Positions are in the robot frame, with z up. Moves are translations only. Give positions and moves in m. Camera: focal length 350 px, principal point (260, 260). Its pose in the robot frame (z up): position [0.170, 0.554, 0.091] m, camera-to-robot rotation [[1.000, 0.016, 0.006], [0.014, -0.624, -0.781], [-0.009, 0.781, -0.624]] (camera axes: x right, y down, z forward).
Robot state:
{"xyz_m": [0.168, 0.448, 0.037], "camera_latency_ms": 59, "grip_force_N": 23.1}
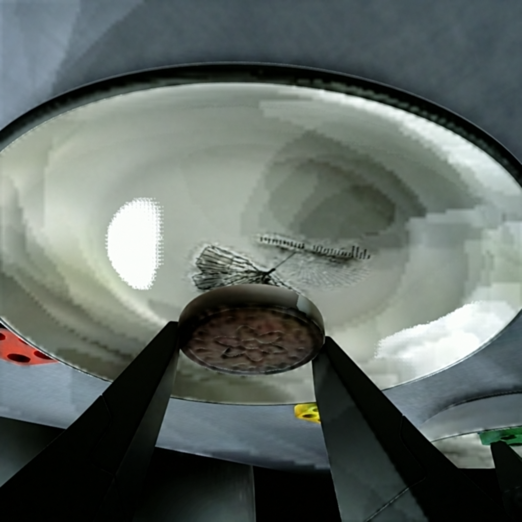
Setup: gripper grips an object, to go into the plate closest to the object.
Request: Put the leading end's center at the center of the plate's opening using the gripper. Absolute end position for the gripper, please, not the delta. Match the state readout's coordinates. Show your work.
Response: Now at [0.168, 0.448, 0.037]
Move by [0.001, -0.009, -0.003]
x: 0.168 + 0.001 = 0.169
y: 0.448 - 0.009 = 0.439
z: 0.037 - 0.003 = 0.034
So: [0.169, 0.439, 0.034]
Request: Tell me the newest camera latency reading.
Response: 59 ms
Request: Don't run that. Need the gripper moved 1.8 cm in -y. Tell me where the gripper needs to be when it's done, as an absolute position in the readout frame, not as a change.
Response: [0.168, 0.430, 0.037]
